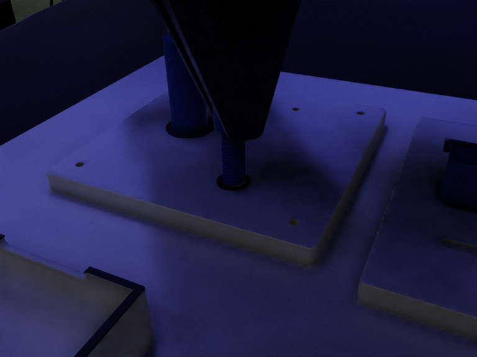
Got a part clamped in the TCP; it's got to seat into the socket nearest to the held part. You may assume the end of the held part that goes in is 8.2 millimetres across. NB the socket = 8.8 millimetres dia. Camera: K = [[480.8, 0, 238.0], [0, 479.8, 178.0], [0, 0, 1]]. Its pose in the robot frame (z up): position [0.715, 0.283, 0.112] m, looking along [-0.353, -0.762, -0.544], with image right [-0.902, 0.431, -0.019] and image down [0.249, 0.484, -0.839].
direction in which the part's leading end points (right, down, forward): [0.02, 0.88, 0.47]
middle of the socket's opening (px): (233, 180)
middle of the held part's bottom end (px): (234, 180)
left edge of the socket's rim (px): (221, 181)
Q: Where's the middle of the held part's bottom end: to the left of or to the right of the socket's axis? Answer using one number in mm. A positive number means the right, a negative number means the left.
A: 0.3
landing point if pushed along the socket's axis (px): (234, 187)
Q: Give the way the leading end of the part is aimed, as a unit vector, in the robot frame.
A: [0.04, 0.08, -1.00]
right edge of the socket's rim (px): (245, 180)
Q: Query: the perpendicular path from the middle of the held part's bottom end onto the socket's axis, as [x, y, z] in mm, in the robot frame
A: [-1.7, -4.4, 0.0]
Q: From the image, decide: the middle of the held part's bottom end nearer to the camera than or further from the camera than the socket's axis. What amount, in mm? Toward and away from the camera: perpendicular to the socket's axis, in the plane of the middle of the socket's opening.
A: 4.7 mm nearer
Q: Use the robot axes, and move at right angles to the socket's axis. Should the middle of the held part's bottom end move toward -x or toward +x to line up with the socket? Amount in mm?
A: 1.7 mm -x
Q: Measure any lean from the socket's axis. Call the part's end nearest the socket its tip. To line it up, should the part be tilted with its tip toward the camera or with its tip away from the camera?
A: Tilt it 5.2° with its tip away from the camera.
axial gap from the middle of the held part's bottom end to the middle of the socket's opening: 3.4 mm
